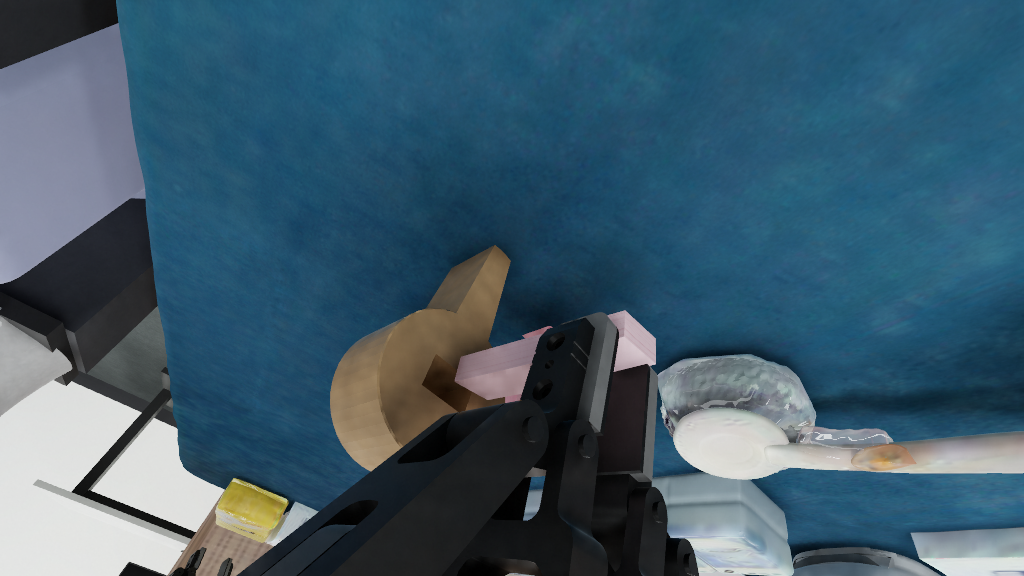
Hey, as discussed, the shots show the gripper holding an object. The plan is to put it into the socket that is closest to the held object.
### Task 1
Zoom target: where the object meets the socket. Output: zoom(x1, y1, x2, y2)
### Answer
zoom(390, 300, 560, 470)
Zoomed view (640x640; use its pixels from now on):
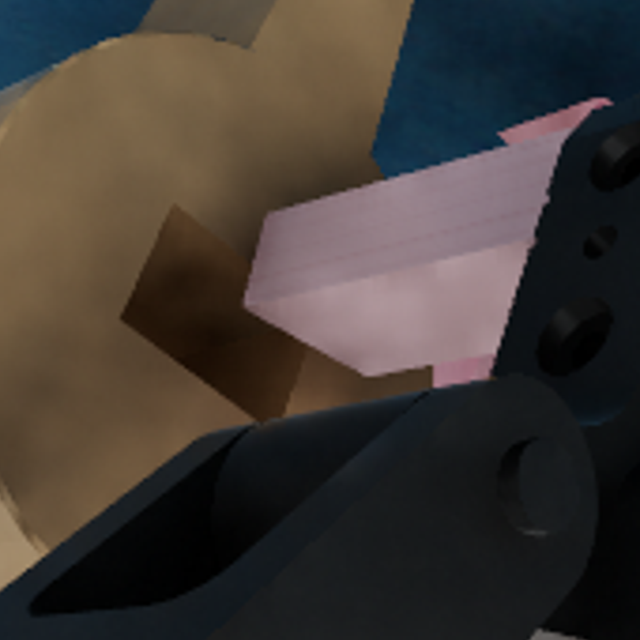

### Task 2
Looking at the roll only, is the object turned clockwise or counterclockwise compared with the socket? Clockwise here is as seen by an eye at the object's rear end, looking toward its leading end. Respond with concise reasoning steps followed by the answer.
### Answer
Across its leading end, its midline runs from [306, 343] to [327, 251]
Matched to the socket, that would run from [300, 339] to [333, 254]
So it's rolled about 9° counterclockwise
Final answer: counterclockwise

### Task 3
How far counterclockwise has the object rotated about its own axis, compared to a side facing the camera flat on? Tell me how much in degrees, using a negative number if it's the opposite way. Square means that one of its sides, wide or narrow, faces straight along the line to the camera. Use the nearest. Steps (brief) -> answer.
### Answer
Across its leading end, its midline runs from [306, 343] to [327, 251]
Square to the camera, that would run from [327, 346] to [306, 246]
So it's rolled about 33° clockwise
Final answer: -33

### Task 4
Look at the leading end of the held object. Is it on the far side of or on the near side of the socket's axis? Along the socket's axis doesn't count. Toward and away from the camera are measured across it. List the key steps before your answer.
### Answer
Leading end at [317, 296], socket at [224, 318]
Gap along the axis ≈ 2.8 mm
Pushed straight in, it lands at [300, 301]
Its miss has a component of 77.8 px to the far side
Scale that way ≈ 7.06 px/mm
Offset = 77.8 / 7.06 = 11.0 mm
Final answer: far side
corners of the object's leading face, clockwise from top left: [266, 214], [386, 286], [367, 376], [241, 307]
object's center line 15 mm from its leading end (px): [415, 273]
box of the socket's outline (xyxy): [119, 202, 319, 435]
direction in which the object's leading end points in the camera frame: [-0.73, 0.28, 0.62]
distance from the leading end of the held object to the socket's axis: 11.0 mm
